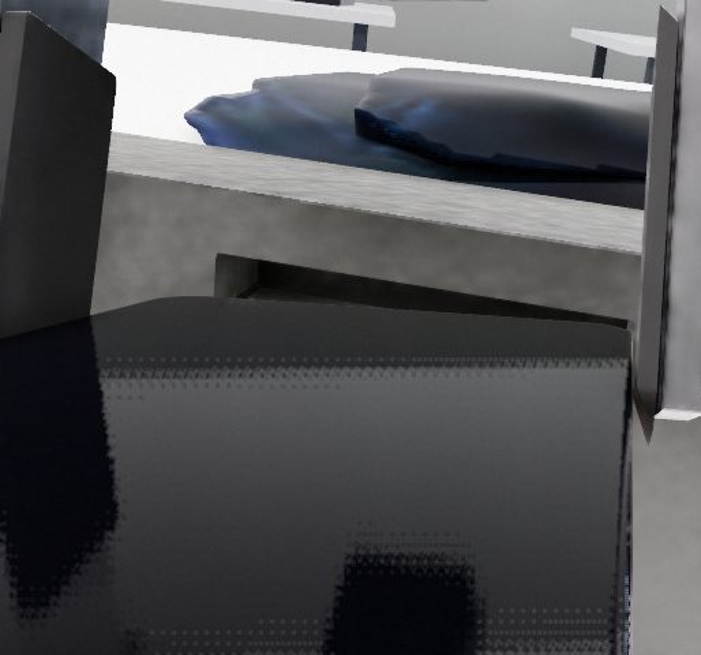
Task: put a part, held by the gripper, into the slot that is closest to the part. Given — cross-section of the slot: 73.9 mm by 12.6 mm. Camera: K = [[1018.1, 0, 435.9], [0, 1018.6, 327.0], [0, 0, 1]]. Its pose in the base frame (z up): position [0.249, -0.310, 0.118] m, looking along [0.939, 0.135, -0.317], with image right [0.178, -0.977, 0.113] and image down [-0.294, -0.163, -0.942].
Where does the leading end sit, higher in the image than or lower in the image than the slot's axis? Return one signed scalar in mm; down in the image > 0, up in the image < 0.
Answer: -2

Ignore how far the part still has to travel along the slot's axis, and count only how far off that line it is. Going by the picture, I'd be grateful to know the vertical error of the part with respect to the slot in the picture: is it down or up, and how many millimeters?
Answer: Up, 2 mm

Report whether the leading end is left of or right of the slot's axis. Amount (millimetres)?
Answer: 0 mm

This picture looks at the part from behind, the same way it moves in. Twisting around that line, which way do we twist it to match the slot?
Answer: Clockwise.

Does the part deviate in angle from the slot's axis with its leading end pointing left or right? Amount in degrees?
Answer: 1° right

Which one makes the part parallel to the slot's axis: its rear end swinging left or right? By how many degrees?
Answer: 1° right

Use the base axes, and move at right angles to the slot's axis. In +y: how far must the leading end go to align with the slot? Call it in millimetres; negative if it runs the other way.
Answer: 0

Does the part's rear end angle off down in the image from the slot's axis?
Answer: no

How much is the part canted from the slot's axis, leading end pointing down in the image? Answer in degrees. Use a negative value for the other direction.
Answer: 9

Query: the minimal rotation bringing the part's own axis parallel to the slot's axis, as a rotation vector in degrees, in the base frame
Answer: [0, -9, 2]

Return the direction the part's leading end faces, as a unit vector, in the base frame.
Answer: [0.99, -0.03, -0.15]

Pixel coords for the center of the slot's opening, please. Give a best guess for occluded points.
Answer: [415, 320]

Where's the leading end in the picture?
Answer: [391, 345]

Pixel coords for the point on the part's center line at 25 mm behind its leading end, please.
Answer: [347, 376]

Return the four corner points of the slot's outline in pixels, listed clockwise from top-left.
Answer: [215, 252], [635, 321], [622, 390], [212, 319]

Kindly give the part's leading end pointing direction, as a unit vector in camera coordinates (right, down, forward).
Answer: [0.19, -0.15, 0.97]

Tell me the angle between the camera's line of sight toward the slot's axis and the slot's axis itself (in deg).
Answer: 20

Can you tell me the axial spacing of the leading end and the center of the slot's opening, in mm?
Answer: 20

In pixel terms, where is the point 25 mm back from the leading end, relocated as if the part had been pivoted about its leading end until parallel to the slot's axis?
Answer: [349, 404]

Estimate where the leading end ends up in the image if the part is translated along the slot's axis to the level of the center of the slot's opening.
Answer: [417, 309]
